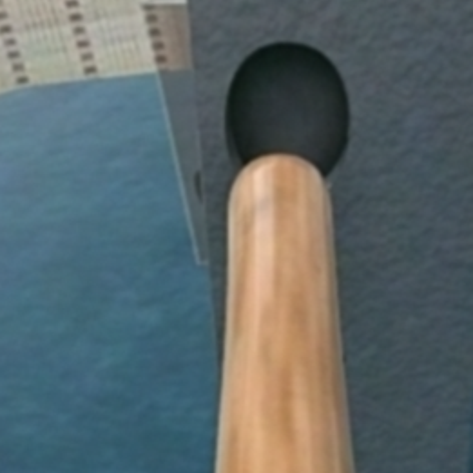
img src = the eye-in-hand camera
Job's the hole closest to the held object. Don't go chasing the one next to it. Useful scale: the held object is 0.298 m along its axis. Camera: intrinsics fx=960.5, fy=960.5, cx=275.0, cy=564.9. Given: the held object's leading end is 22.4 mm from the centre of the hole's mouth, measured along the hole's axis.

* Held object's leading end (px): (279, 216)
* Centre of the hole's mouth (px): (286, 127)
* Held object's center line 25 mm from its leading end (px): (281, 279)
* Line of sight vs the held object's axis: 26 deg
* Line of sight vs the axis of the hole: 15 deg
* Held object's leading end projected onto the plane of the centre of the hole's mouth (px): (286, 180)

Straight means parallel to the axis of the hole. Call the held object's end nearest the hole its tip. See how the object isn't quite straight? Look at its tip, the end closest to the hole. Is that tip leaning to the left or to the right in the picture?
Left

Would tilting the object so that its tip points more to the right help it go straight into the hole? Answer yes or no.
yes

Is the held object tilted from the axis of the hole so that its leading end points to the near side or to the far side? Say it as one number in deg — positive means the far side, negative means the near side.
-6

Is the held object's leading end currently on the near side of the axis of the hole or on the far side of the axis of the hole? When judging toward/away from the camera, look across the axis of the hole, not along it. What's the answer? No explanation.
Far side

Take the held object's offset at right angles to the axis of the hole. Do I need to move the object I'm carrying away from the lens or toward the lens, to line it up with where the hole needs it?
I need to move it toward the lens.
